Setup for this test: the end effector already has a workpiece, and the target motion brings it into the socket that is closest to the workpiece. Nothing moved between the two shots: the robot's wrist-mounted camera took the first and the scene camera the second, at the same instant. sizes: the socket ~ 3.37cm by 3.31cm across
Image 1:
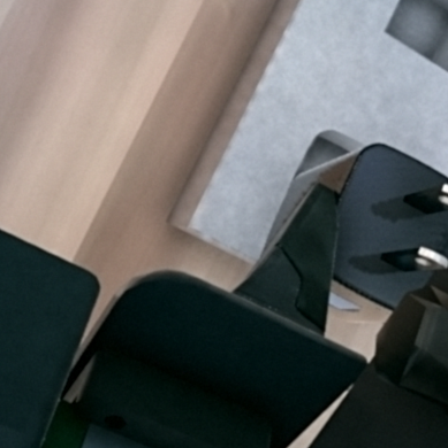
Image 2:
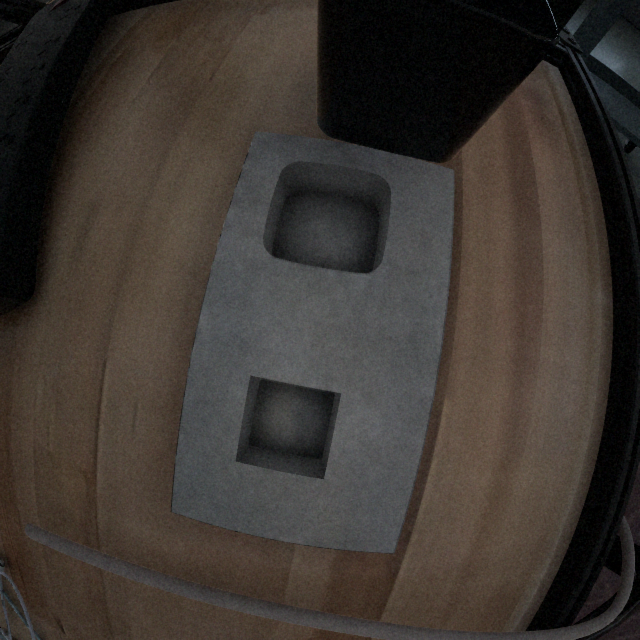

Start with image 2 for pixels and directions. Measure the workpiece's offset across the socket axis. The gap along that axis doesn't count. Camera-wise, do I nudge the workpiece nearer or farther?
nearer

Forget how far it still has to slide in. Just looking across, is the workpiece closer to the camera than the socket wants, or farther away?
farther away

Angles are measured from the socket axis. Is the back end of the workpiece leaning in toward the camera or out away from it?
toward

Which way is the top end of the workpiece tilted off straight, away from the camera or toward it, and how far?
Toward the camera, 9 degrees

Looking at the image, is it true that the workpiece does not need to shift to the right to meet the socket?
Yes
